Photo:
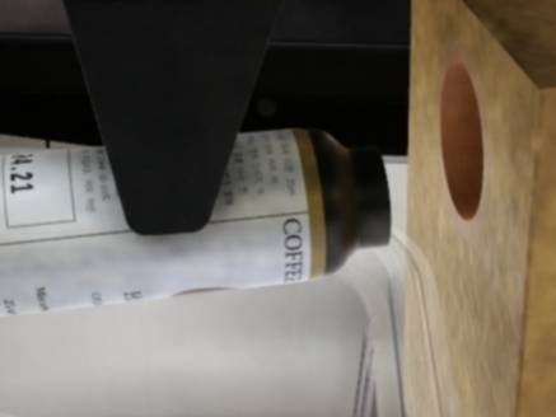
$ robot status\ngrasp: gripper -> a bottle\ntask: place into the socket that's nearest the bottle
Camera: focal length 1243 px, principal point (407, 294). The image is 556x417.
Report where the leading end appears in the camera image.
(380, 196)

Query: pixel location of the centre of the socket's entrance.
(460, 141)

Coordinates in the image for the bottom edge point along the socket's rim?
(467, 220)

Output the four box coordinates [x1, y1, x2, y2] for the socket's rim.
[440, 61, 483, 220]

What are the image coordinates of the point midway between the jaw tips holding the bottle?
(172, 220)

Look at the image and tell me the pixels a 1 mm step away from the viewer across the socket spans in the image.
1.6

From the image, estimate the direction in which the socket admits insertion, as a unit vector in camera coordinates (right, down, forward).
[0.97, -0.10, 0.21]

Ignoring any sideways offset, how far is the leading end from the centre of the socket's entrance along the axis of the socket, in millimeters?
16.7 mm

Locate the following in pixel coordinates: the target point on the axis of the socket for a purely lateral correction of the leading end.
(363, 149)

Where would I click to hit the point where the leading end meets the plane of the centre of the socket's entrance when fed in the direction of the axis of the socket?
(482, 187)

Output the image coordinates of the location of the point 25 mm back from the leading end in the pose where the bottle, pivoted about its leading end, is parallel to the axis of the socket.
(220, 211)

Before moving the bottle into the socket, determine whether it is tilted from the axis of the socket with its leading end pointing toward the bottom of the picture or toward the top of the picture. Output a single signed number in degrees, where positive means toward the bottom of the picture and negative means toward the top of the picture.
-1

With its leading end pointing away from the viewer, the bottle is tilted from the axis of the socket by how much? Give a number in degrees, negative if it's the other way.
-1

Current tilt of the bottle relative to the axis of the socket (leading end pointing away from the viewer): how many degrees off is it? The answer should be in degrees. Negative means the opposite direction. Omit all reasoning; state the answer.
-1

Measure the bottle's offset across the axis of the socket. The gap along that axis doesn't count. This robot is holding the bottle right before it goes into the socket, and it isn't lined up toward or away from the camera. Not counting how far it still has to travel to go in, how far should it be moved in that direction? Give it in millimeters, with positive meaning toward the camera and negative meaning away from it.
-10.8 mm
